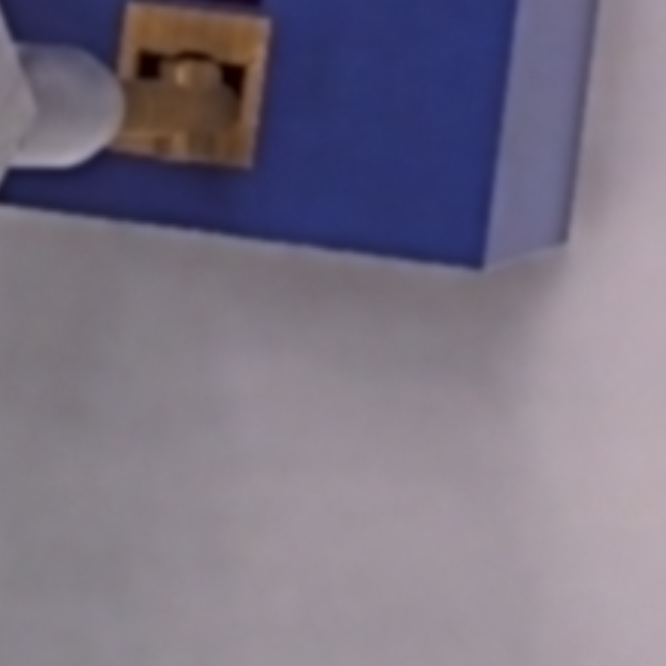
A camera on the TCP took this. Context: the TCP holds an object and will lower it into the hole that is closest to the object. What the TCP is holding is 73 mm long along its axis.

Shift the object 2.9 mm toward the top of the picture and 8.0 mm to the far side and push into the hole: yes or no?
No. Tilt the object's rear end 15° to the near side, pivoting on its leading end. Then make that move, and slide it straight in.
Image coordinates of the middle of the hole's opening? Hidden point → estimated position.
(187, 84)
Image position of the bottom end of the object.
(231, 110)
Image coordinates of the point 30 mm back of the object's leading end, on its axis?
(57, 105)
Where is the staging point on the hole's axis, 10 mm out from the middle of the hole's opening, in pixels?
(155, 82)
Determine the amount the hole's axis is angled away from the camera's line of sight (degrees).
21°
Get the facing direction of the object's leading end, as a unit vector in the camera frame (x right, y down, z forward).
[0.36, 0.08, 0.93]
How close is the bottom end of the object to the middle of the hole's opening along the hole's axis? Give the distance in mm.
7.1 mm
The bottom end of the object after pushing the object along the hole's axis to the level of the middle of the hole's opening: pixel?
(253, 110)
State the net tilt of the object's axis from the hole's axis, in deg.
15°
